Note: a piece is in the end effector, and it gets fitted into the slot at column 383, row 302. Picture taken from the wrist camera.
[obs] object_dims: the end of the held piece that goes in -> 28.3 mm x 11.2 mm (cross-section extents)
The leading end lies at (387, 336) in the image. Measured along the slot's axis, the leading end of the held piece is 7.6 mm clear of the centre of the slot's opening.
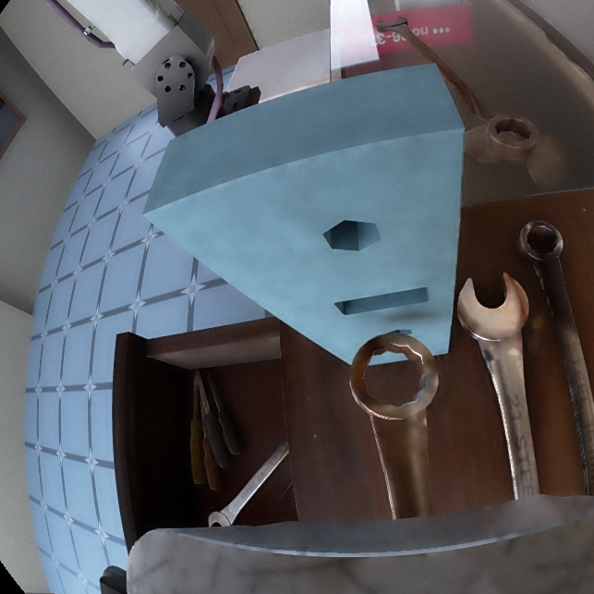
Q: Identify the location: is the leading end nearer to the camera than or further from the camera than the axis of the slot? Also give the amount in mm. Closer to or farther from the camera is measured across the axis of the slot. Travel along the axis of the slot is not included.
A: 14.7 mm further

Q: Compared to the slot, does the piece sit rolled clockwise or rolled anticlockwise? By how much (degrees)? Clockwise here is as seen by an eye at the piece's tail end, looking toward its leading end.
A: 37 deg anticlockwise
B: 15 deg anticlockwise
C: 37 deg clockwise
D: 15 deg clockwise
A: D
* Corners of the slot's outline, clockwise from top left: (332, 302), (428, 286), (430, 301), (344, 315)
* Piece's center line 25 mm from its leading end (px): (397, 406)
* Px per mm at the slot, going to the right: 3.1
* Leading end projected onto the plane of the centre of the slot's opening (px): (385, 316)
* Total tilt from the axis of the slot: 0 deg
